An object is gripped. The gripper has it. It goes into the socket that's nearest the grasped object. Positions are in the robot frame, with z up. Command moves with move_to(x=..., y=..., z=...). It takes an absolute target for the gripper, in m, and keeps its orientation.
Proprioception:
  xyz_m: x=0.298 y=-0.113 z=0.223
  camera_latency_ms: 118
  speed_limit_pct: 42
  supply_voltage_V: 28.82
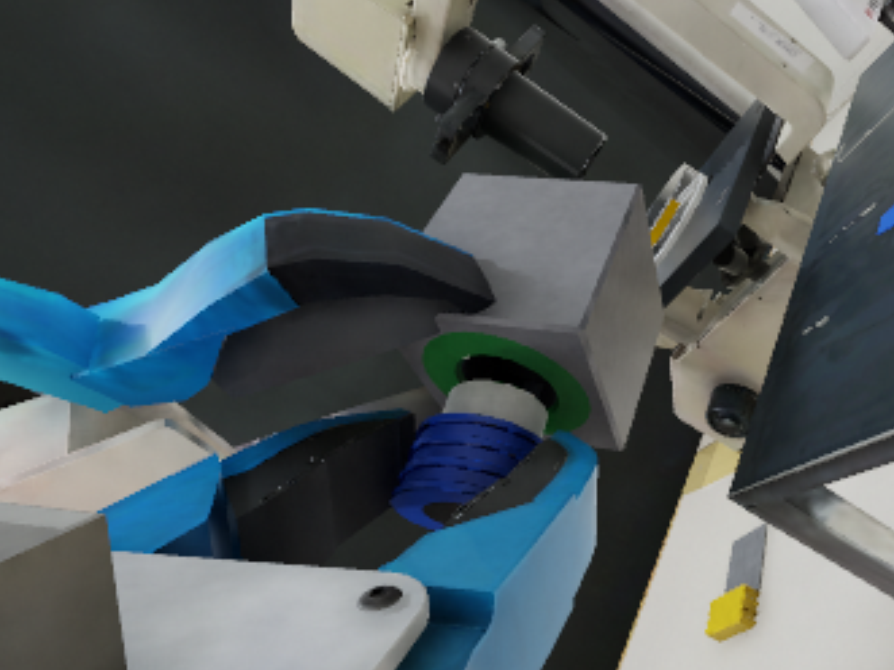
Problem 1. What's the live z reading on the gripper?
0.223 m
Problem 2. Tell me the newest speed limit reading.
42%
